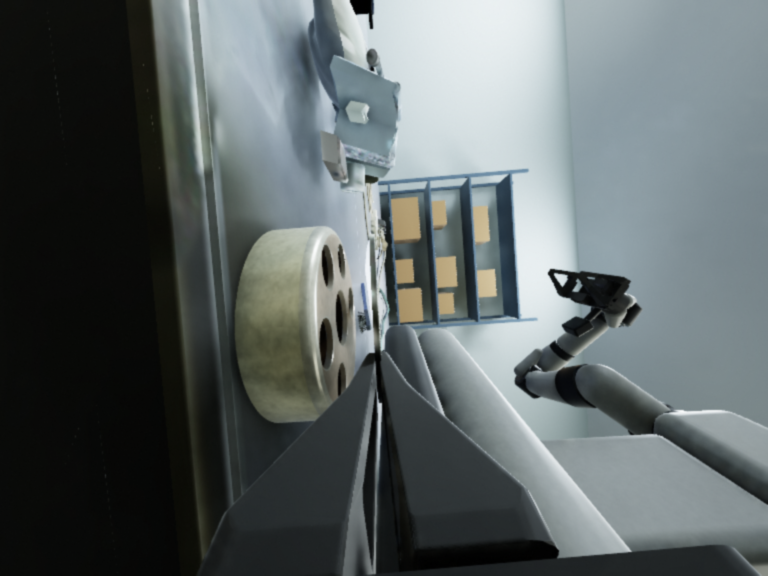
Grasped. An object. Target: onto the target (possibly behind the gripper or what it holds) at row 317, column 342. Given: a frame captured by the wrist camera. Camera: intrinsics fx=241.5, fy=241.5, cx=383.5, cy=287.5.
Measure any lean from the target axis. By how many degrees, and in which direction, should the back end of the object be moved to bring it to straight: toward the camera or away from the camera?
3°, toward the camera
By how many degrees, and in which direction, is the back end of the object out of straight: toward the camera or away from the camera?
3°, away from the camera
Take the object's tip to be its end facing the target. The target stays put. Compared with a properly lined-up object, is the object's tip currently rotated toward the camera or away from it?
The tip is rotated 3° toward the camera.
